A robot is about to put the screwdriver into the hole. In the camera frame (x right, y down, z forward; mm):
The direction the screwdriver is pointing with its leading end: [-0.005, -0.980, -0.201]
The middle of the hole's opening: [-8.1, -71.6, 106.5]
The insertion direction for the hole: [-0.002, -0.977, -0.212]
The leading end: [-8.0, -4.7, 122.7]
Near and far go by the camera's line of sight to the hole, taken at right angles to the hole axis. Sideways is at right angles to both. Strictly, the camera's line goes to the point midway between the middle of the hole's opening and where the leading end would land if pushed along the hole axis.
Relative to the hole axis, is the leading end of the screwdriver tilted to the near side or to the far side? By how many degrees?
Far side, 0.7°

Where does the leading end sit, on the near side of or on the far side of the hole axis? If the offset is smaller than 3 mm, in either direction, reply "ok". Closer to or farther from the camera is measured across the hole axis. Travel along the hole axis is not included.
ok

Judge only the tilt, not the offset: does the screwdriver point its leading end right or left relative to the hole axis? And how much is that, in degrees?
Left, 0.2°
